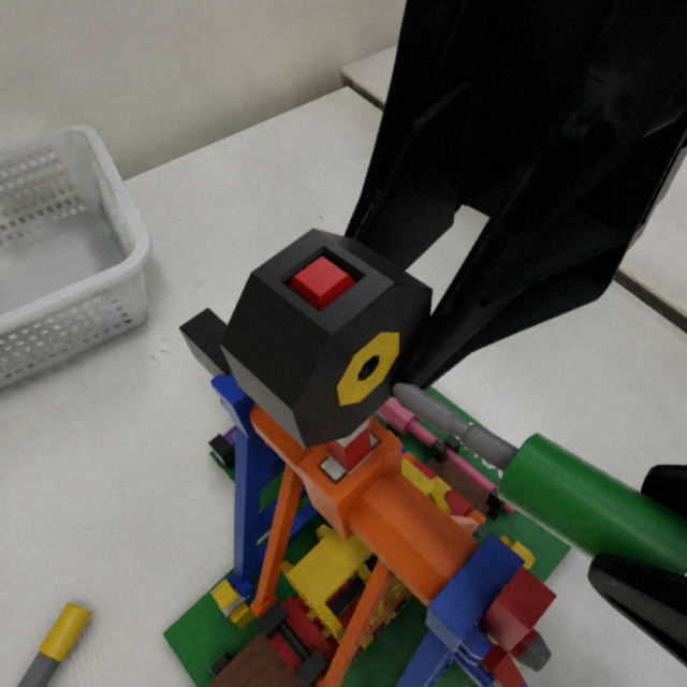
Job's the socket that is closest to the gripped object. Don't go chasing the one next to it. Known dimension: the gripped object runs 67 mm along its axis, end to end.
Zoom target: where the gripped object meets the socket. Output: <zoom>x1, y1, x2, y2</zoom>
<zoom>350, 340, 510, 500</zoom>
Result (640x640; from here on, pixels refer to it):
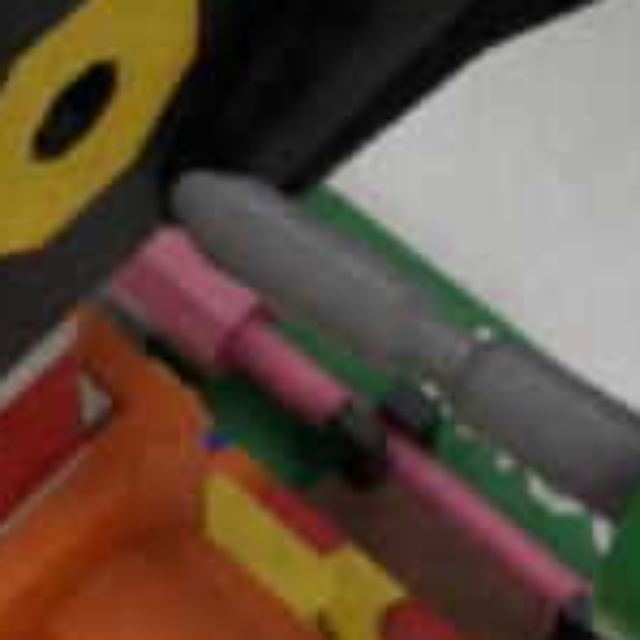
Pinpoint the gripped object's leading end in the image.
(181, 189)
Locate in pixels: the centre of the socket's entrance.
(78, 113)
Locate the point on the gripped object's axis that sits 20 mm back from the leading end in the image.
(457, 363)
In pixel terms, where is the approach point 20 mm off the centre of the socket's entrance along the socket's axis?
(323, 304)
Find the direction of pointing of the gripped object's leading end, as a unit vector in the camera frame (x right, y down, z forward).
[-0.73, -0.45, 0.51]
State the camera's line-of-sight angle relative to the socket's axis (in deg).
66.4
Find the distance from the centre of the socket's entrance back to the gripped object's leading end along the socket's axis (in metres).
0.009
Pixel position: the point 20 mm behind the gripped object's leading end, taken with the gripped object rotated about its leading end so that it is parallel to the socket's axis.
(442, 392)
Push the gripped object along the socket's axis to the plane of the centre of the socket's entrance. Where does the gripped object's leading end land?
(77, 109)
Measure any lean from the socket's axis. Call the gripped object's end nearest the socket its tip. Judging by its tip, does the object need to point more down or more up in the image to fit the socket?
up
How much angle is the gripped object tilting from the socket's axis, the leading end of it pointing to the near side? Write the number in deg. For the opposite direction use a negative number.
-3.6
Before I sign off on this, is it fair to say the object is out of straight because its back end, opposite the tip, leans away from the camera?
No
